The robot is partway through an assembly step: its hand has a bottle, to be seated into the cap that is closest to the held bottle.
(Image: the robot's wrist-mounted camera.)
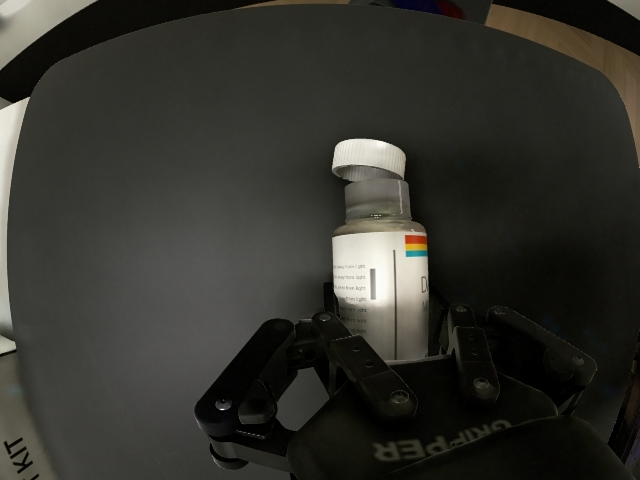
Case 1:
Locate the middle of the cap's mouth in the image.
(367, 176)
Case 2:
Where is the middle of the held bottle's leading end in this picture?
(376, 187)
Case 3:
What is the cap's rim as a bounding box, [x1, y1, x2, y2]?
[336, 166, 398, 184]
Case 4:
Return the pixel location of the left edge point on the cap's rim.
(335, 172)
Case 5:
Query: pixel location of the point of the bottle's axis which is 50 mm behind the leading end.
(380, 280)
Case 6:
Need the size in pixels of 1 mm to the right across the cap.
1.8
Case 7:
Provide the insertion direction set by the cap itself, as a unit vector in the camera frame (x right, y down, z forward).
[0.15, -0.99, 0.03]
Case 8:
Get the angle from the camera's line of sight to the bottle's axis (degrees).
76°
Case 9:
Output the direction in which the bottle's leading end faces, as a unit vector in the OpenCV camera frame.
[-0.03, -1.00, 0.08]
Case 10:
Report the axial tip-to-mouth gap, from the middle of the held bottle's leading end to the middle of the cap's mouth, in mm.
5.6 mm
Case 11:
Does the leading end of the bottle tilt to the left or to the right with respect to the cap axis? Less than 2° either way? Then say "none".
Left
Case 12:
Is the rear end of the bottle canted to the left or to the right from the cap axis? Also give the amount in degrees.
Right, 11°
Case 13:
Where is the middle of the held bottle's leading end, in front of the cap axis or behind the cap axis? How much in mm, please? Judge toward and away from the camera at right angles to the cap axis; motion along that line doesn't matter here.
In front, 0.2 mm
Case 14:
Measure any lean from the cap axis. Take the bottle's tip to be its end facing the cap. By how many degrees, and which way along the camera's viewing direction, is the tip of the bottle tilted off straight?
2° away from the camera
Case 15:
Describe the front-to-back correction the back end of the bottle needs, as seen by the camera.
Leaning away from the camera
